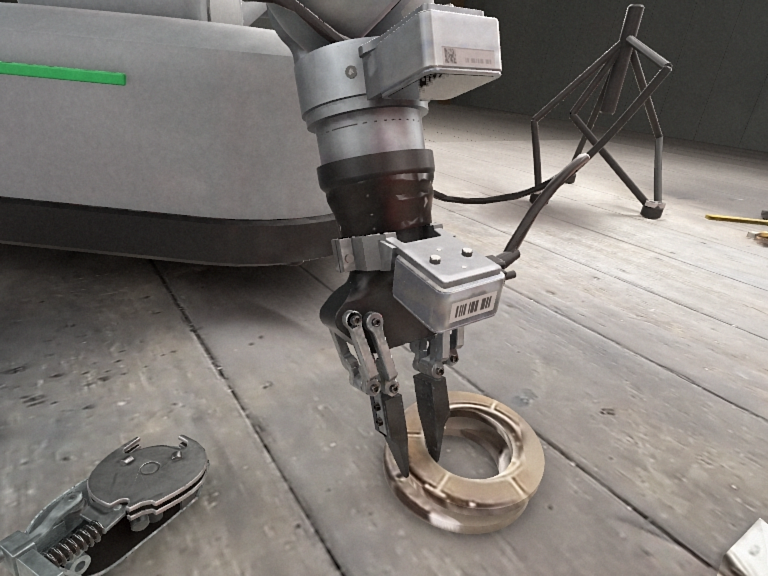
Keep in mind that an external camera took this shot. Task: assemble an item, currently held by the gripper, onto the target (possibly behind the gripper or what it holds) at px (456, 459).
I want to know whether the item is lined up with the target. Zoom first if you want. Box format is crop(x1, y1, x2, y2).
crop(300, 236, 640, 576)
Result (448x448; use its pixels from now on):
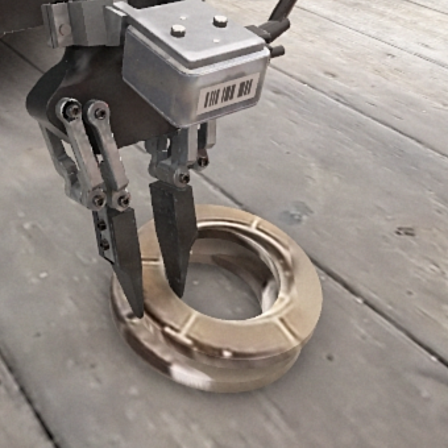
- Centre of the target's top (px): (206, 294)
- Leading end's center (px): (219, 280)
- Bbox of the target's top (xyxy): [110, 228, 306, 382]
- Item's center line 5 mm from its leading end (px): (221, 273)
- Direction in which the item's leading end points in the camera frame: [-0.05, 0.87, 0.49]
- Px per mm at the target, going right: 1.9
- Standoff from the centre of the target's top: 5.5 mm
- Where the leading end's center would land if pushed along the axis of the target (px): (218, 287)
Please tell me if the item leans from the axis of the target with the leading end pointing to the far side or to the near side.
Far side
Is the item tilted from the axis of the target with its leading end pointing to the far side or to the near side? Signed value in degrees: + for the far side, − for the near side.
4
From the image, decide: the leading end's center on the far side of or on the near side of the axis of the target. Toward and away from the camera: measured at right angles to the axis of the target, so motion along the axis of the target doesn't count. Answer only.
Far side
